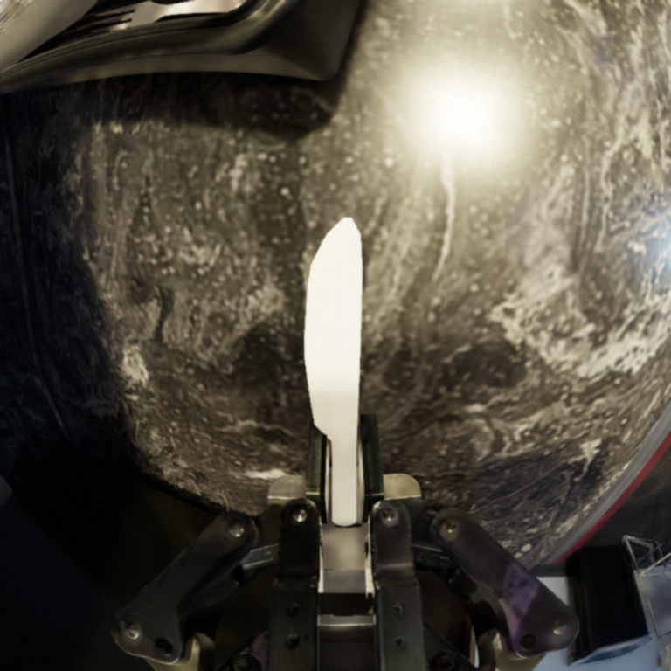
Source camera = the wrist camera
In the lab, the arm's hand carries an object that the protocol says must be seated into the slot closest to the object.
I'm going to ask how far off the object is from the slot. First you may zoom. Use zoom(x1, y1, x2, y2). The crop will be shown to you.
zoom(290, 450, 390, 550)
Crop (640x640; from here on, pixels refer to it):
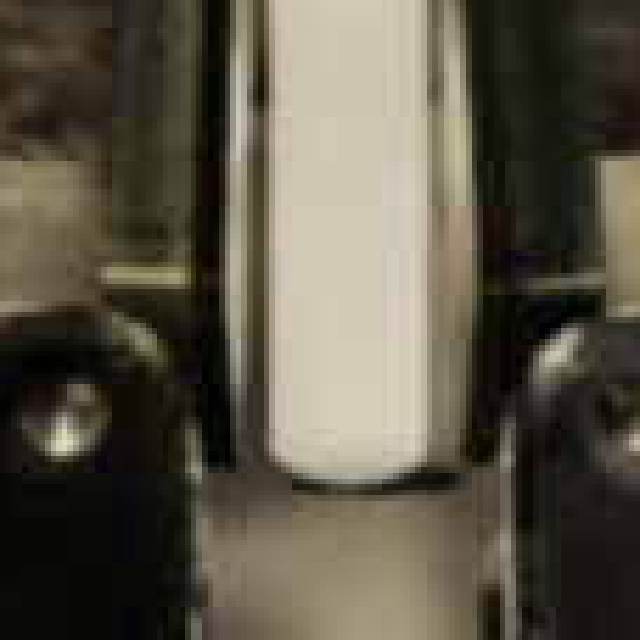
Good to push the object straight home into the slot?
Not yet. Swing the object's rear end 2 degrees left and 9 degrees away from the camera, pivoting on its leading end. Move the object 2.1 mm right. Then guide it straight in.
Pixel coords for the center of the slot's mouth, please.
(375, 483)
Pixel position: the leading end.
(349, 478)
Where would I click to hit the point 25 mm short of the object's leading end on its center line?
(342, 356)
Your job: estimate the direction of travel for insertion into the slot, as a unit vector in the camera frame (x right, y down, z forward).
[0.10, 0.89, 0.44]
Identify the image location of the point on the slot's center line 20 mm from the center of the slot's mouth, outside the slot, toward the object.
(356, 356)
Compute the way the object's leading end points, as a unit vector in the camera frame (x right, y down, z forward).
[0.04, 0.82, 0.57]
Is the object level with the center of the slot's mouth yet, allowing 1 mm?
yes
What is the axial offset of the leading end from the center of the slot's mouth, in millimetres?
0.8
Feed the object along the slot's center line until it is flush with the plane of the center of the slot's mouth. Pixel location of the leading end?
(350, 483)
